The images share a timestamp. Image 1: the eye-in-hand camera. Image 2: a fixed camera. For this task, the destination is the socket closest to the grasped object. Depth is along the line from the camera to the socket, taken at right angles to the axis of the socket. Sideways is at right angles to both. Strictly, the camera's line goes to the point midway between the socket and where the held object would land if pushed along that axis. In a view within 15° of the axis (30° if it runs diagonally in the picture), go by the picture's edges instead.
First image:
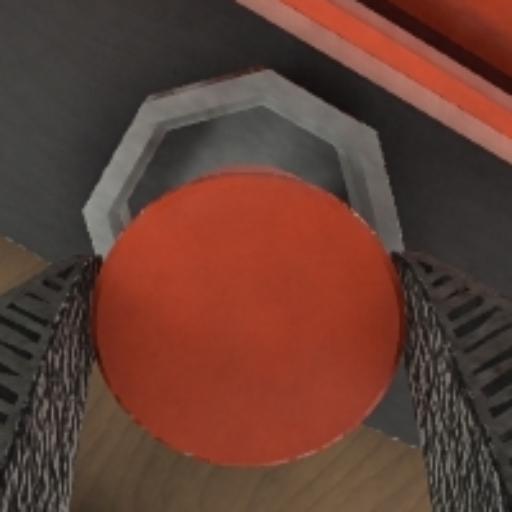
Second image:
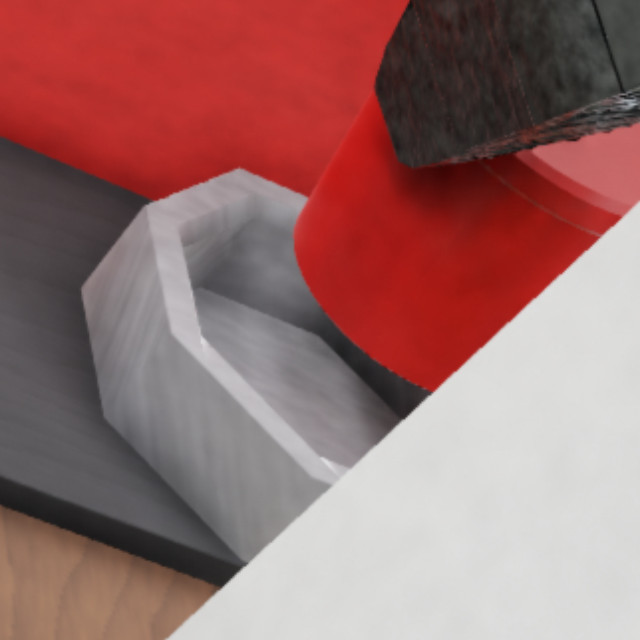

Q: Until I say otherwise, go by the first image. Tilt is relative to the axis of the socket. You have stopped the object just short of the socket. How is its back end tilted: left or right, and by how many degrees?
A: Left, 3.2°

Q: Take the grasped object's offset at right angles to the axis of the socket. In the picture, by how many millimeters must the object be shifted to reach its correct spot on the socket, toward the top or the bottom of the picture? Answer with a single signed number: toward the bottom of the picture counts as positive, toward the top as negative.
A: -2.0 mm
